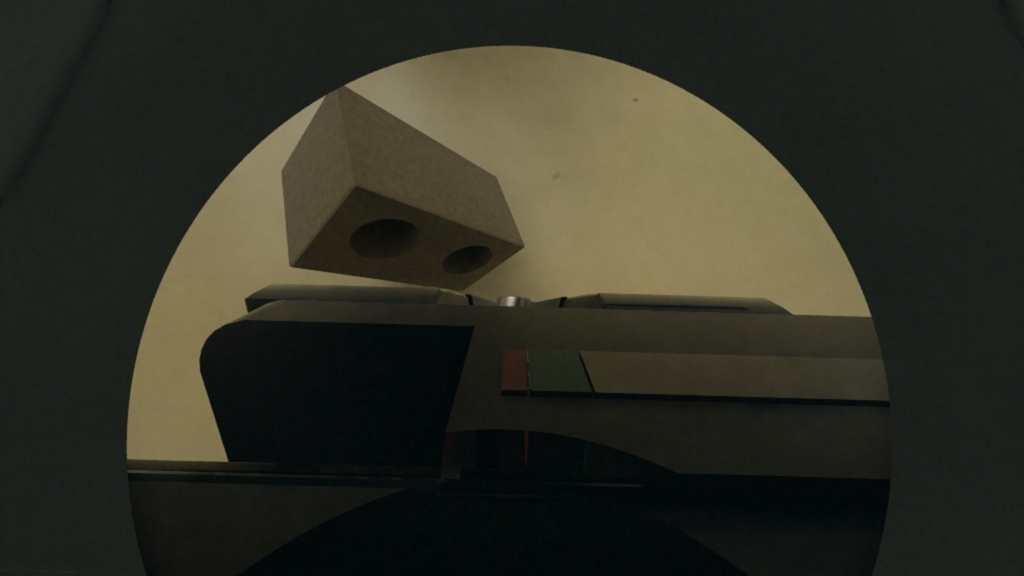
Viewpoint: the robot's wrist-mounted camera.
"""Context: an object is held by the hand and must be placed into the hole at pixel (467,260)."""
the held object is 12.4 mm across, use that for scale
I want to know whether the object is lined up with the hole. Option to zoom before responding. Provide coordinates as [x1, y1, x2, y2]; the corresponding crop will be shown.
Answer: [410, 170, 580, 340]
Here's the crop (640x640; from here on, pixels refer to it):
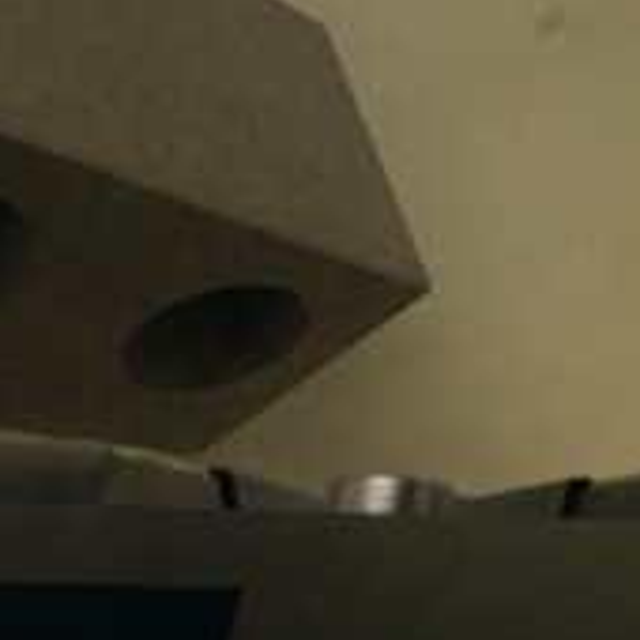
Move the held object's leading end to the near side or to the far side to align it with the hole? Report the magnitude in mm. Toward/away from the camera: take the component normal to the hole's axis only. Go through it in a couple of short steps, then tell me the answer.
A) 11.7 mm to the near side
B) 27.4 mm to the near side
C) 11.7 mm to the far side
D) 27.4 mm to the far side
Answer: Leading end at [390, 483], hole at [216, 341]
Gap along the axis ≈ 13.6 mm
Pushed straight in, it lands at [344, 359]
Its miss has a component of 58.2 px to the far side
Scale that way ≈ 4.98 px/mm
Offset = 58.2 / 4.98 = 11.7 mm
Final answer: A
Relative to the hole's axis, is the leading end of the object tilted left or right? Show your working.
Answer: Leading end at [390, 483]
10 mm back along its center line: [387, 592]
If it were straight, that would be at [426, 582]
The difference has a component of 39.1 px left
At about 11.06 px/mm, that's 39.1 / 11.06 = 3.5 mm
Its back end leans asin(3.5 / 10) = 20° that way, so its leading end points right
Final answer: right
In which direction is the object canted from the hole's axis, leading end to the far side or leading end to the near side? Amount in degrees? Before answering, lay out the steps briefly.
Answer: If it were straight, the object would be seen about 70° from end-on
It's seen about 83° from end-on
Its back end leans 83 - 70 = 13° to the far side, so its leading end points to the near side
Final answer: near side, 13°
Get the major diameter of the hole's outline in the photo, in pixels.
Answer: 197 px
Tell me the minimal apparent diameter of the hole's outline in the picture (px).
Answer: 95 px
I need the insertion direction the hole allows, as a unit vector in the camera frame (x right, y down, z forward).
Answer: [-0.32, -0.87, 0.36]
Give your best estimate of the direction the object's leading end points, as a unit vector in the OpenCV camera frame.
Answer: [0.02, -0.99, 0.16]
